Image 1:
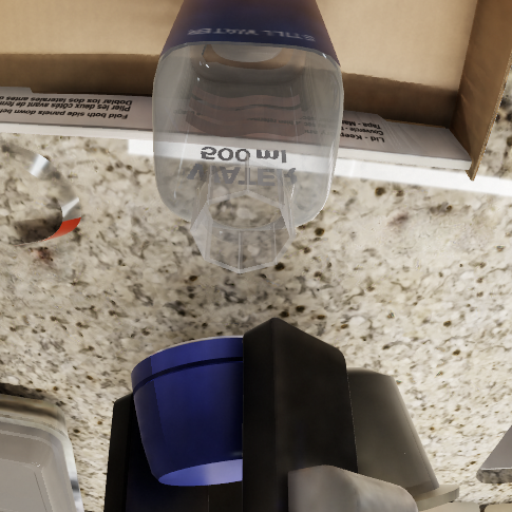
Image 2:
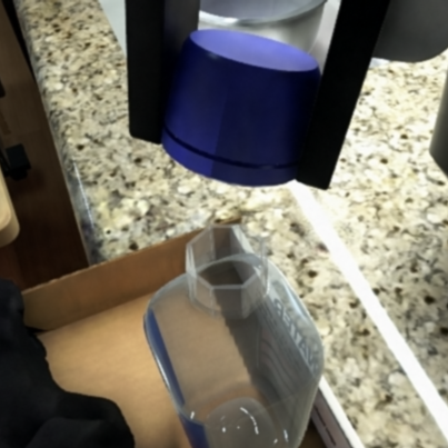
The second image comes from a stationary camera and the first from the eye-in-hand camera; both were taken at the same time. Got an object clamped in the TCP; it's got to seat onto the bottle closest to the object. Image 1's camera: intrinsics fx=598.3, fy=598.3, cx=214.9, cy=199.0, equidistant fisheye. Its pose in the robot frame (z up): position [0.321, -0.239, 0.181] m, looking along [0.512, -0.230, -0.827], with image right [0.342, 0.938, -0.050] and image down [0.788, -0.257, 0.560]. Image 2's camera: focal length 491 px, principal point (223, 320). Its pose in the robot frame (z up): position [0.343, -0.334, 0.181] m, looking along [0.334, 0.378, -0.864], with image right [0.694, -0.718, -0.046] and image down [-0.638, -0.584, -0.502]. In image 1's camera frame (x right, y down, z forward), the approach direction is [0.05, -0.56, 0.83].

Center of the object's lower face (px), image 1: (211, 365)
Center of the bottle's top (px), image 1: (243, 234)
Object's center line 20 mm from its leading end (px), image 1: (225, 465)
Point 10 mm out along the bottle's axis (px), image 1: (242, 260)
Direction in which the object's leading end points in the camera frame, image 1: [-0.13, -0.81, 0.58]
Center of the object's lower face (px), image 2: (233, 155)
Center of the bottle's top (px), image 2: (226, 255)
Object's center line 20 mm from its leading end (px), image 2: (253, 57)
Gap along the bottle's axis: 41.5 mm
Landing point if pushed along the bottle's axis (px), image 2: (237, 267)
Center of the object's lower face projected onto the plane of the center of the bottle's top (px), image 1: (220, 235)
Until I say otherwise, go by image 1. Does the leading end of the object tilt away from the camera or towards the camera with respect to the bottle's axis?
Towards
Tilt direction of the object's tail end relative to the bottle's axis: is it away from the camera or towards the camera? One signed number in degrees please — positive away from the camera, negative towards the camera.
+20
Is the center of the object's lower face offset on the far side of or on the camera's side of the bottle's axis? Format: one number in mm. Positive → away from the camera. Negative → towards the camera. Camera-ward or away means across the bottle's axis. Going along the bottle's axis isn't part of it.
+0.8
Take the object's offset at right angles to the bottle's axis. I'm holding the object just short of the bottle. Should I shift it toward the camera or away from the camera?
I should shift it toward the camera.
